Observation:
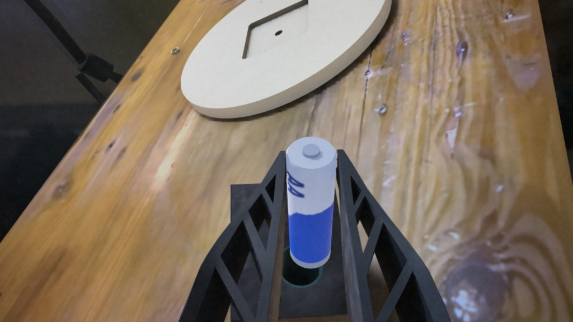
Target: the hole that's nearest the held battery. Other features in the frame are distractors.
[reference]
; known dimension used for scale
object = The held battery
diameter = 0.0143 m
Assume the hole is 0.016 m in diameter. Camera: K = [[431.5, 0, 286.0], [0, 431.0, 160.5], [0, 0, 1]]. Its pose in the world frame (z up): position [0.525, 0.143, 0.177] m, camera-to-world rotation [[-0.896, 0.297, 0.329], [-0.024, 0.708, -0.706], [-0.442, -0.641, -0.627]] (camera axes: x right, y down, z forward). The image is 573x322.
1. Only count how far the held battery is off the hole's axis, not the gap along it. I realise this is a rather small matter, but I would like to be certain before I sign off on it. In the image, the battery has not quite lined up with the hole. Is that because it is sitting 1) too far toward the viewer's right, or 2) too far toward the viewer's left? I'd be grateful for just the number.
1
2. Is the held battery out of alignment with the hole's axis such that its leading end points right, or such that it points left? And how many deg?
7° right
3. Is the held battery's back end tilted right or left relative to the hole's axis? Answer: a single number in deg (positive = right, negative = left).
-7
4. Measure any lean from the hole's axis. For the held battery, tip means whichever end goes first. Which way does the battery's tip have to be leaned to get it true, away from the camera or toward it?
Away
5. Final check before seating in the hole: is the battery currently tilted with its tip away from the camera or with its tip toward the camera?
It is tilted with its tip 9° toward the camera.
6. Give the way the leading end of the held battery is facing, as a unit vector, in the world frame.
[0.41, 0.02, -0.91]
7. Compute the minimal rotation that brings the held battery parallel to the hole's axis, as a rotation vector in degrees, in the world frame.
[-9, -5, -4]
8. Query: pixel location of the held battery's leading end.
(310, 252)
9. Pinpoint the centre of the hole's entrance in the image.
(300, 265)
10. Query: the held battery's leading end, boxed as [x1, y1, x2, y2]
[290, 236, 330, 270]
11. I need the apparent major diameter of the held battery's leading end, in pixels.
40
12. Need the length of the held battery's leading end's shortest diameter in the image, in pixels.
34
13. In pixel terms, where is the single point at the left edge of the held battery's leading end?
(290, 249)
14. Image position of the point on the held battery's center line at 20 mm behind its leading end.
(310, 217)
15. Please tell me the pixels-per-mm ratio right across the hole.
2.6
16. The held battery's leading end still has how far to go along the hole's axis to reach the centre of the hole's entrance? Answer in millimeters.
12 mm
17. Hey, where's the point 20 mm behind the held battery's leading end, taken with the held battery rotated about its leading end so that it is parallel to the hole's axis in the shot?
(316, 226)
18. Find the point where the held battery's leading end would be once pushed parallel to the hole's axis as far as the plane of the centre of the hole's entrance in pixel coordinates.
(307, 265)
